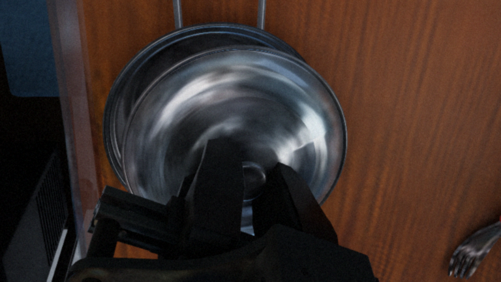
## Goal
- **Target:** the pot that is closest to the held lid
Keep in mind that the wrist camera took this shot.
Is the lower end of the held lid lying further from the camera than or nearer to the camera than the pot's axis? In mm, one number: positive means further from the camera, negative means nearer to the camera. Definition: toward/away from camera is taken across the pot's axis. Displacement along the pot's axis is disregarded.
4.0
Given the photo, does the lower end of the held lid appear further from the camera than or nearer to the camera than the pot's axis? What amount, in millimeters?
further, 4.0 mm
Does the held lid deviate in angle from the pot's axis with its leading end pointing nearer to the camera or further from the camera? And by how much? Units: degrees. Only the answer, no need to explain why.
further, 0.6°
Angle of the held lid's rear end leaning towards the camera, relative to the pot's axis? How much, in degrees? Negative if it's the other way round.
0.6
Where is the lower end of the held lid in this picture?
[235, 155]
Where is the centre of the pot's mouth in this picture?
[218, 135]
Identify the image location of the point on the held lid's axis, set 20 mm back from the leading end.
[243, 179]
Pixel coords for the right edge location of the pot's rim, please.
[322, 108]
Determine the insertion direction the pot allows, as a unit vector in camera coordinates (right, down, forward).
[-0.17, -0.45, 0.88]
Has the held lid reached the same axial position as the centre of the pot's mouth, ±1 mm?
no
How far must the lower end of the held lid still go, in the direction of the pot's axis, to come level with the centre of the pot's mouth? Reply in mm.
14.3 mm
